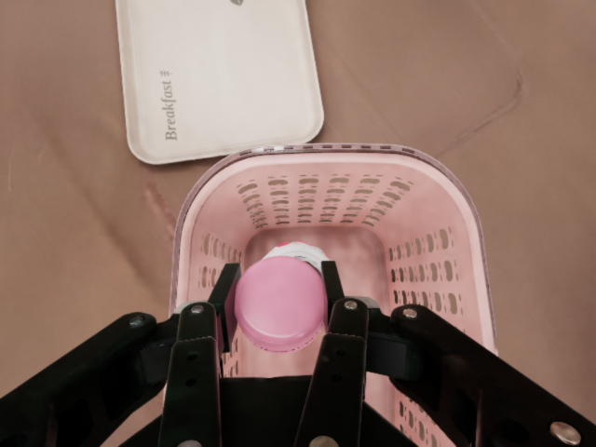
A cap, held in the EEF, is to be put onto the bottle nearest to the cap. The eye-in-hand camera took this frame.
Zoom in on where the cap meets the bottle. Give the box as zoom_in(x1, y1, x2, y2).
zoom_in(190, 220, 370, 400)
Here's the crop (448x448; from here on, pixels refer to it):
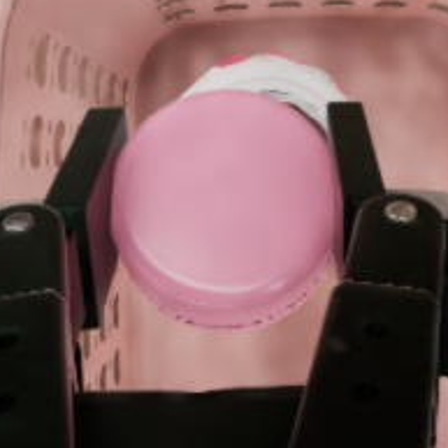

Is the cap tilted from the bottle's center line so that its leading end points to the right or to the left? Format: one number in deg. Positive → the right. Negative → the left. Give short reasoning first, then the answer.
Leading end at [228, 219]
10 mm back along its center line: [225, 200]
If it were straight, that would be at [226, 225]
The difference has a component of 1.6 px to the left
At about 5.77 px/mm, that's 1.6 / 5.77 = 0.3 mm
Its rear end leans asin(0.3 / 10) = 2° that way, so its leading end points to the right
So: 2

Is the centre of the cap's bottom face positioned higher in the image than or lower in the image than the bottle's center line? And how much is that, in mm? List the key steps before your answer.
Leading end at [228, 219], bottle at [266, 172]
Gap along the axis ≈ 18.4 mm
Pushed straight on, it lands at [232, 210]
Its miss has a component of 38.0 px toward the bottom of the picture
Scale that way ≈ 4.94 px/mm
Offset = 38.0 / 4.94 = 7.7 mm
So: Lower, 7.7 mm

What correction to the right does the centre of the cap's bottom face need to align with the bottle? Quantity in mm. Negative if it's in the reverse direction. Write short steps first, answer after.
Leading end at [228, 219], bottle at [266, 172]
Gap along the axis ≈ 18.4 mm
Pushed straight on, it lands at [232, 210]
Its miss has a component of 33.5 px to the left
Scale that way ≈ 4.87 px/mm
Offset = 33.5 / 4.87 = 6.9 mm
So: 6.9

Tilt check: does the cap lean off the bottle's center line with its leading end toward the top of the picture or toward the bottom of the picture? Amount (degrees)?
Down, 25 degrees

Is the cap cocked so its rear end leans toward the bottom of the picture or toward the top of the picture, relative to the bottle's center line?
Up
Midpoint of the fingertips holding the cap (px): [229, 149]
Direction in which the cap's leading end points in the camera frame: [0.02, 0.54, 0.84]
